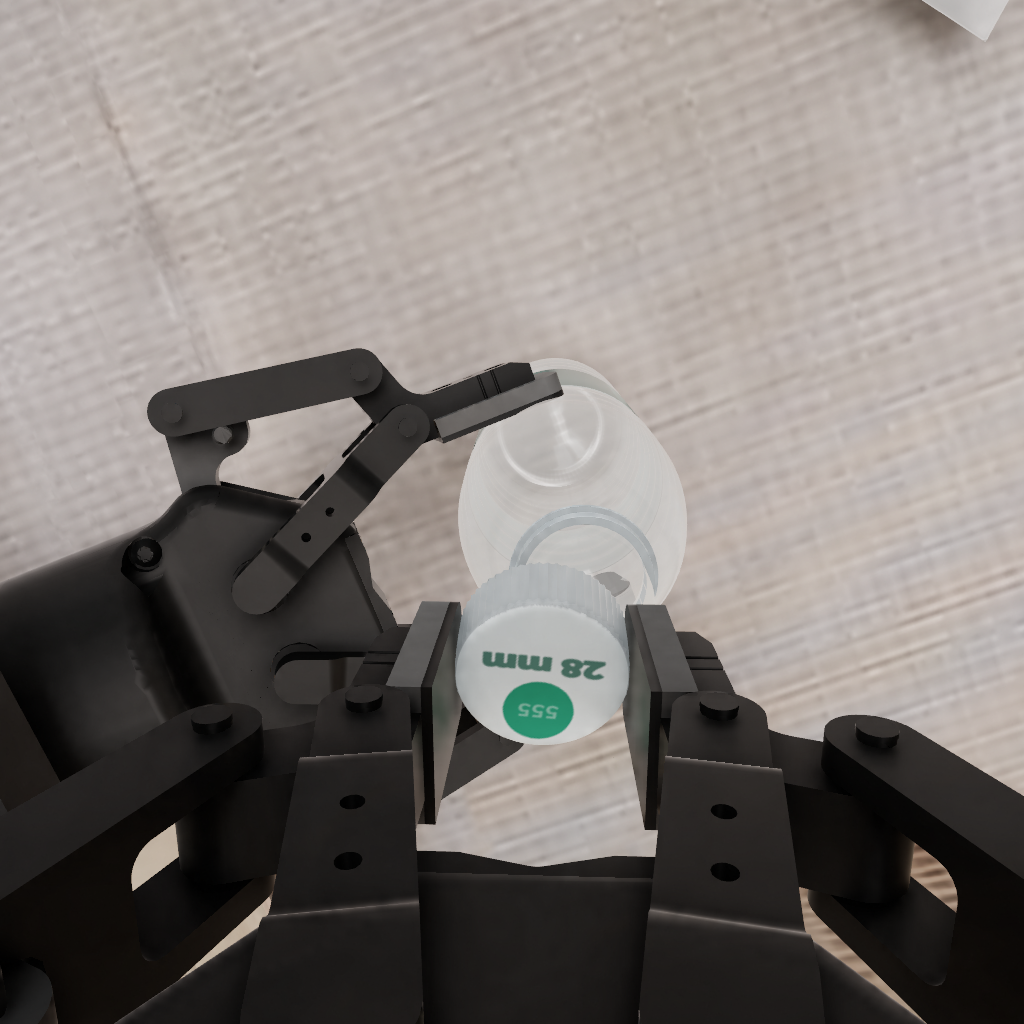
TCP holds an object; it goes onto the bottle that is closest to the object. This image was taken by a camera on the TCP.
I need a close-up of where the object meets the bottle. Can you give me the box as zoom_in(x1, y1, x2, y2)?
zoom_in(370, 410, 750, 790)
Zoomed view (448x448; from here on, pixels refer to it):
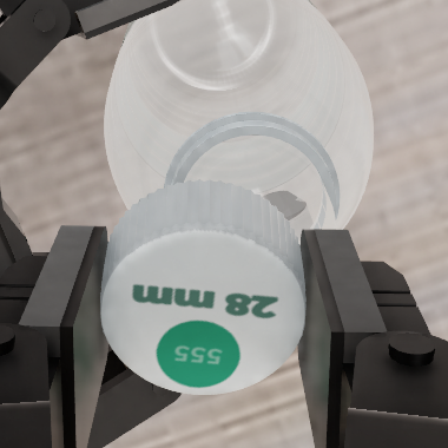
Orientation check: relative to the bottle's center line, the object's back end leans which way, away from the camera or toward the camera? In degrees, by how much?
Away, 12 degrees
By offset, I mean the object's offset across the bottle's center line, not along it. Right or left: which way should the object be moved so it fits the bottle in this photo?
right
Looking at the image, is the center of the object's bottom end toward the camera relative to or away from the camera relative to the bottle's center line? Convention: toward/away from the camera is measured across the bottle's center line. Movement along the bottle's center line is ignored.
Away
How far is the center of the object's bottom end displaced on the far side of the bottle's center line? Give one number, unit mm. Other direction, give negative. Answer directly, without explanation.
1
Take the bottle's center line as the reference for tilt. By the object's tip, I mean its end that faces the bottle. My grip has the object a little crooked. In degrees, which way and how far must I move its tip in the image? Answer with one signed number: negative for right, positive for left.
3°
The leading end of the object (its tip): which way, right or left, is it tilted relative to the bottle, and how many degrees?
Right, 3°
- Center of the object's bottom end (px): (203, 265)
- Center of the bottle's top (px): (257, 230)
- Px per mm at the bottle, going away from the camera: 5.7
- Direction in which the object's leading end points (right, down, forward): [0.04, -0.43, 0.90]
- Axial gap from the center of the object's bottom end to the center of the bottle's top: 11 mm
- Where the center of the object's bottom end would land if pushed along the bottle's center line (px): (202, 240)
